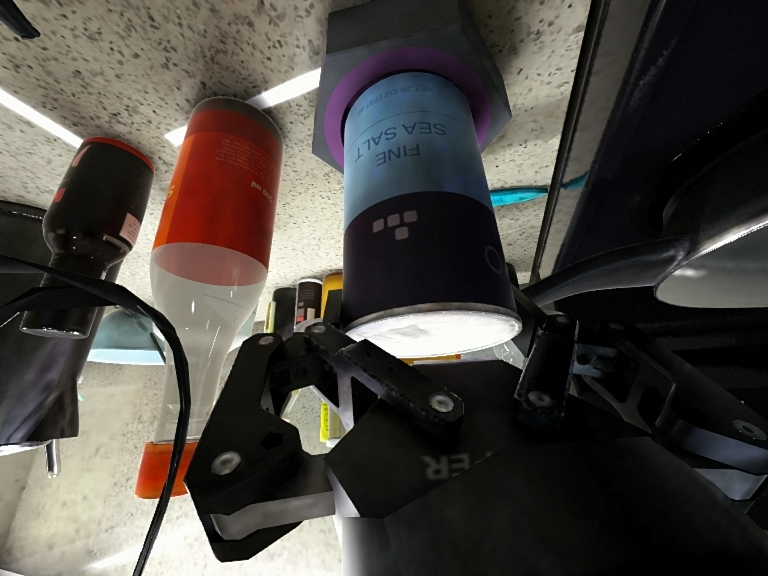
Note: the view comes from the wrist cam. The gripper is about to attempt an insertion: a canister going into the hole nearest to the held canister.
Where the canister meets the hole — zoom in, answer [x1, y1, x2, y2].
[170, 0, 590, 420]
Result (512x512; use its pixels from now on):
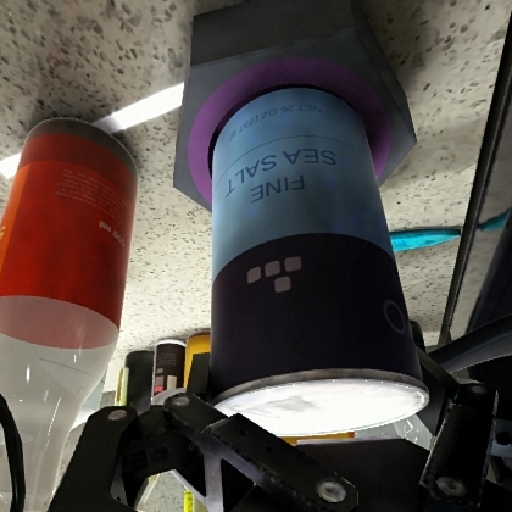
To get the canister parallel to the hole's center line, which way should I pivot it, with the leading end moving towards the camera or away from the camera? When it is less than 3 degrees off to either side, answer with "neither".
neither
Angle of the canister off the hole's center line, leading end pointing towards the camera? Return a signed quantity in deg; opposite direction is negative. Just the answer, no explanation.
-2
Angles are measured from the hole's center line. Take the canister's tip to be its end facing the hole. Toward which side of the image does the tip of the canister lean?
Left
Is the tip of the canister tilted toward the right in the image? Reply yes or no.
no
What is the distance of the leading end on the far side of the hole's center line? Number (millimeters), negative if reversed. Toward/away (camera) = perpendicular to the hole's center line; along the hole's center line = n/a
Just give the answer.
-2.0
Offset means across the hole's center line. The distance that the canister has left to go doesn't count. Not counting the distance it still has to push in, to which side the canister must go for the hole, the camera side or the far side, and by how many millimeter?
To the far side, 2.0 mm.
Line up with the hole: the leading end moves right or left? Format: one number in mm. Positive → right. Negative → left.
-0.9
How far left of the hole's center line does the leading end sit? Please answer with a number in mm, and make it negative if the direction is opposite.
-0.9
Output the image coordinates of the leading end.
(289, 168)
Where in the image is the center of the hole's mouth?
(287, 166)
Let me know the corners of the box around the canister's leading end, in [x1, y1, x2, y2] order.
[213, 87, 368, 223]
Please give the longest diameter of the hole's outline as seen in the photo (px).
163
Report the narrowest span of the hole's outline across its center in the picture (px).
135
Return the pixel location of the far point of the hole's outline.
(291, 220)
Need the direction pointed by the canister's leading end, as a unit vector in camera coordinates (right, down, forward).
[-0.05, -0.92, 0.40]
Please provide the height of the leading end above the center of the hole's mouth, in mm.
4.1
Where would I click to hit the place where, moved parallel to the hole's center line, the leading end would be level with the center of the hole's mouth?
(289, 162)
